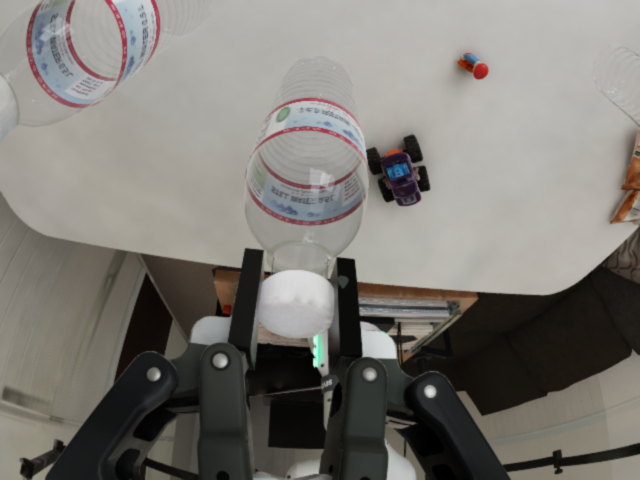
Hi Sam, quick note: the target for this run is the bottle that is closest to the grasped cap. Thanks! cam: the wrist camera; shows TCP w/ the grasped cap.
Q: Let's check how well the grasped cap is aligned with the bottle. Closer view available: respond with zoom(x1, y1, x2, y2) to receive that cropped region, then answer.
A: zoom(260, 240, 360, 340)
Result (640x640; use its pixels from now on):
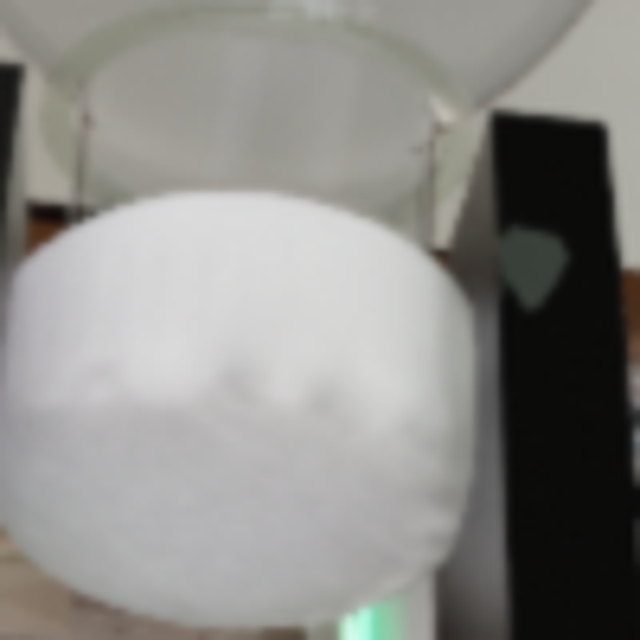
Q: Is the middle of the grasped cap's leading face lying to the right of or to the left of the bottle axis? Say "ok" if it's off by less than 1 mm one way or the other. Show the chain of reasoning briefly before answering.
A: Leading end at (237, 350), bottle at (247, 277)
Gap along the axis ≈ 5.8 mm
Pushed straight on, it lands at (243, 264)
Its miss has a component of 5.0 px to the left
Scale that way ≈ 16.58 px/mm
Offset = 5.0 / 16.58 = 0.3 mm
Answer: ok
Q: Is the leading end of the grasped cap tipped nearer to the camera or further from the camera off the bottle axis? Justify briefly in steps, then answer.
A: Leading end at (237, 350)
10 mm back along its center line: (231, 492)
If it were straight, that would be at (227, 506)
The difference has a component of 12.2 px nearer to the camera
At about 7.1 px/mm, that's 12.2 / 7.1 = 1.7 mm
Its back end leans asin(1.7 / 10) = 10° that way, so its leading end points further from the camera
Answer: Further
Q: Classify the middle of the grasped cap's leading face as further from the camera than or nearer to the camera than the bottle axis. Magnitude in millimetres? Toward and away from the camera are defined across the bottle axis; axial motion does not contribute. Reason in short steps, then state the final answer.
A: Leading end at (237, 350), bottle at (247, 277)
Gap along the axis ≈ 5.8 mm
Pushed straight on, it lands at (243, 264)
Its miss has a component of 12.8 px nearer to the camera
Scale that way ≈ 8.33 px/mm
Offset = 12.8 / 8.33 = 1.5 mm
Answer: Nearer, 1.5 mm
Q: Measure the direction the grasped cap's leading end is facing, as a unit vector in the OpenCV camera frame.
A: [-0.01, -0.67, 0.75]
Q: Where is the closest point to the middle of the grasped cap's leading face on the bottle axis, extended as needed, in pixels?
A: (242, 362)
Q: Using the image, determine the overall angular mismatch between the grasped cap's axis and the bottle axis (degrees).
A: 10°
